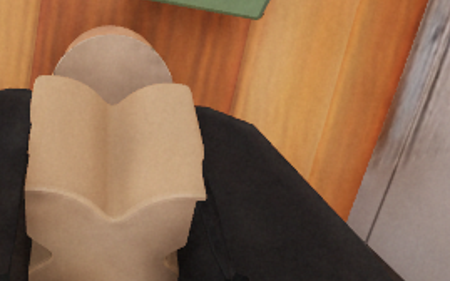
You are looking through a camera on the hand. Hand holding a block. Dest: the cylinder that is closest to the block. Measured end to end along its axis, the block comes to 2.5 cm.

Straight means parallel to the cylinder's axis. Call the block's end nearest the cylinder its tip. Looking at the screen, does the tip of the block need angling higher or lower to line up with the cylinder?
Lower
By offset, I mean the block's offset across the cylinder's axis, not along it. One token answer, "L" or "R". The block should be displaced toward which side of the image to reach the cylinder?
R
